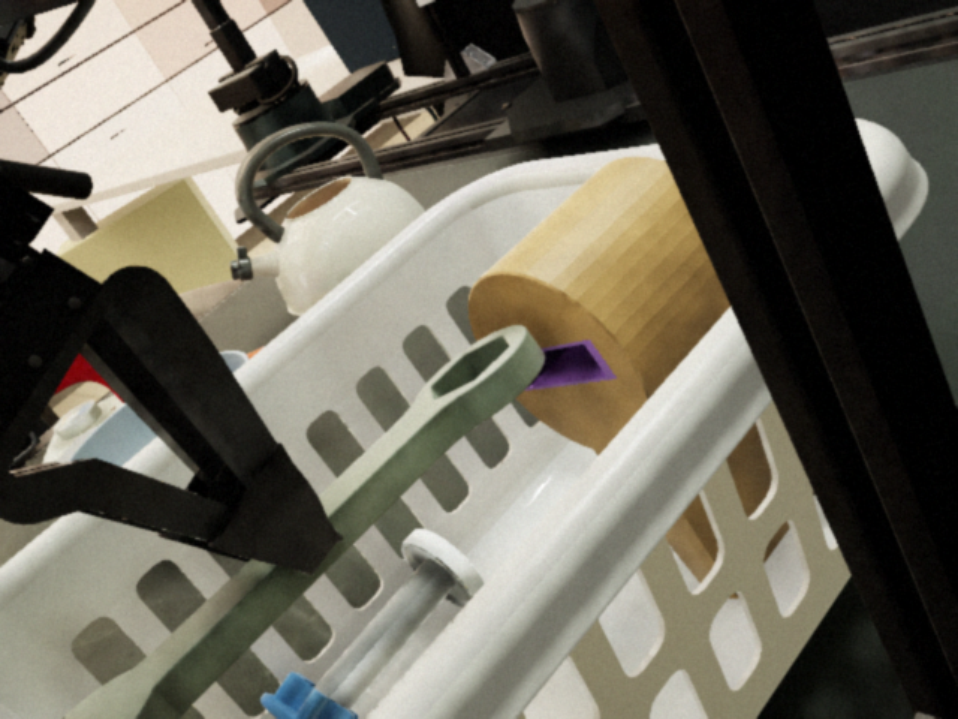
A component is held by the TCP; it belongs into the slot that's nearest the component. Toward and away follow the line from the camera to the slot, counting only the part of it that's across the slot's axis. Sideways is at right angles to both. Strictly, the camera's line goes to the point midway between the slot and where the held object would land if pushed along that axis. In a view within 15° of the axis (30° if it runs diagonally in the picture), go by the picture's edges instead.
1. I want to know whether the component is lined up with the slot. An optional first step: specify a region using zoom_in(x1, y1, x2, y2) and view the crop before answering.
zoom_in(190, 139, 770, 719)
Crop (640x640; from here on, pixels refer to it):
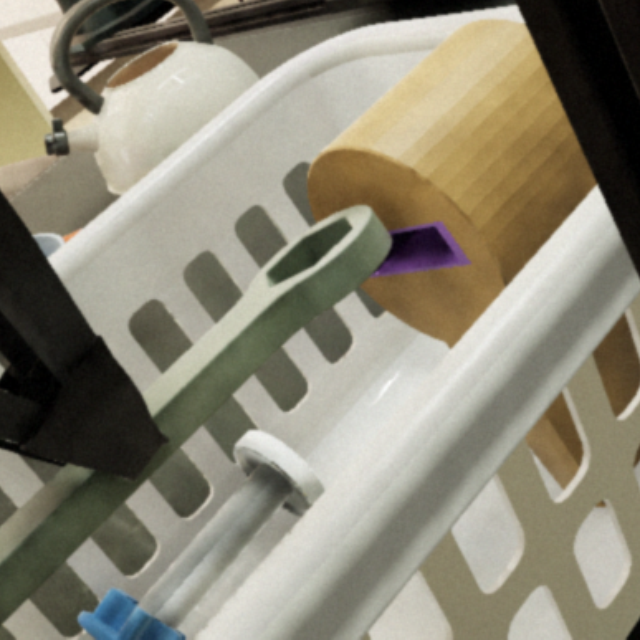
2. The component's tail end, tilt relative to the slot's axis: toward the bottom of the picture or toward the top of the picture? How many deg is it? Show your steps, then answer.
Leading end at [367, 219]
50 mm back along its center line: [230, 351]
If it were straight, that would be at [231, 352]
The difference has a component of 1.6 px toward the top of the picture
At about 4.31 px/mm, that's 1.6 / 4.31 = 0.4 mm
Its tail end leans asin(0.4 / 50) = 0° that way
Final answer: 0°
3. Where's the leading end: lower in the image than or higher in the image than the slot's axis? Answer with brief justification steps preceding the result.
Leading end at [367, 219], slot at [402, 251]
Gap along the axis ≈ 2.8 mm
Pushed straight in, it lands at [374, 212]
Its miss has a component of 47.6 px toward the top of the picture
Scale that way ≈ 3.94 px/mm
Offset = 47.6 / 3.94 = 12.1 mm
Final answer: Higher
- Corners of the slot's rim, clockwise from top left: [350, 241], [434, 226], [460, 262], [374, 273]
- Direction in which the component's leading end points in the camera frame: [0.65, -0.62, 0.44]
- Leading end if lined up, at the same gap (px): [396, 258]
